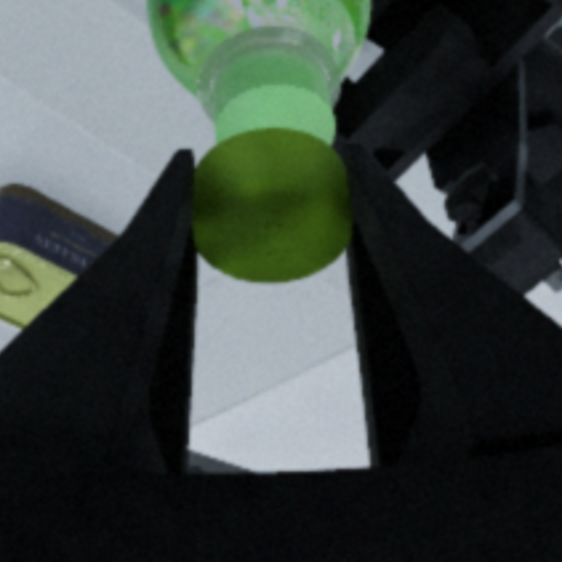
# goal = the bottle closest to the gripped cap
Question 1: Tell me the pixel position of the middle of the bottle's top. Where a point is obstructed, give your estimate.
(275, 133)

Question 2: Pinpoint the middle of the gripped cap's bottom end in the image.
(269, 185)

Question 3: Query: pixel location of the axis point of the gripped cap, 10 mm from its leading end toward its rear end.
(272, 224)

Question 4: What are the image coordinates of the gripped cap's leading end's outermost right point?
(346, 178)

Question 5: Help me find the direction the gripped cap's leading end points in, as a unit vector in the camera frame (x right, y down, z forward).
[-0.01, -0.67, 0.74]

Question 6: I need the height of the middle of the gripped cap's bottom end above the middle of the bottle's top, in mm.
15.4 mm

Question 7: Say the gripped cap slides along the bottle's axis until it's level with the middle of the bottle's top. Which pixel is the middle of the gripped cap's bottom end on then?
(264, 133)

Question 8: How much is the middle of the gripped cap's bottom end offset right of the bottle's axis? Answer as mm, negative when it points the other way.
-2.2

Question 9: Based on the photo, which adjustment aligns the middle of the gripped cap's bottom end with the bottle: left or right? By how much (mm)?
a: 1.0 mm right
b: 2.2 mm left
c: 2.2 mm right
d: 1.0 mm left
c

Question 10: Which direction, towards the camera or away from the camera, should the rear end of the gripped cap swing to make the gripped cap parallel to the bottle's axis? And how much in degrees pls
Towards, 1 degree

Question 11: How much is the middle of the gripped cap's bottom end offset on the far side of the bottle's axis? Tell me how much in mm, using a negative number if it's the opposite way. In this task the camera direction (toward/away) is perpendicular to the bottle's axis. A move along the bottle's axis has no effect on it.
-0.3

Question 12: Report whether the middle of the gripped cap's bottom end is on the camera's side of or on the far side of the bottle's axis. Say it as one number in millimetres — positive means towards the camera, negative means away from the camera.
0.3

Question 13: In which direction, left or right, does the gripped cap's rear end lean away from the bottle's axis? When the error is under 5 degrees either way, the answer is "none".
none
